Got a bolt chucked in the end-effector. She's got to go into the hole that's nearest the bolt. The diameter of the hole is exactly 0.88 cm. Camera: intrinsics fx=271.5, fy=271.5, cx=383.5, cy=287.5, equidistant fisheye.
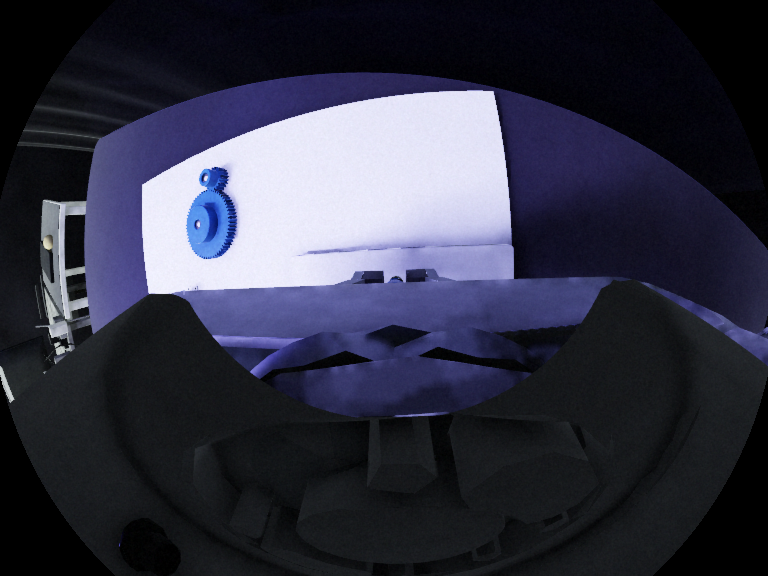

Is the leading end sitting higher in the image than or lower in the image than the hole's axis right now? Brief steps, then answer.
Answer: Leading end at (396, 283), hole at (396, 283)
Gap along the axis ≈ 12.0 mm
Pushed straight in, it lands at (398, 280)
Its miss has a component of 2.6 px toward the top of the picture
Scale that way ≈ 1.57 px/mm
Offset = 2.6 / 1.57 = 1.7 mm
Final answer: Higher

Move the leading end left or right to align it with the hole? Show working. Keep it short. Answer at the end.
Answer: Leading end at (396, 283), hole at (396, 283)
Gap along the axis ≈ 12.0 mm
Pushed straight in, it lands at (398, 280)
Its miss has a component of 2.6 px right
Scale that way ≈ 1.57 px/mm
Offset = 2.6 / 1.57 = 1.7 mm
Final answer: Left
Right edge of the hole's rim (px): (403, 283)
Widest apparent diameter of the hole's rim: 14 px
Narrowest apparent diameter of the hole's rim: 14 px
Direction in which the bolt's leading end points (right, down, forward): [0.06, -0.21, 0.98]
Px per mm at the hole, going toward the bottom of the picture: 1.6
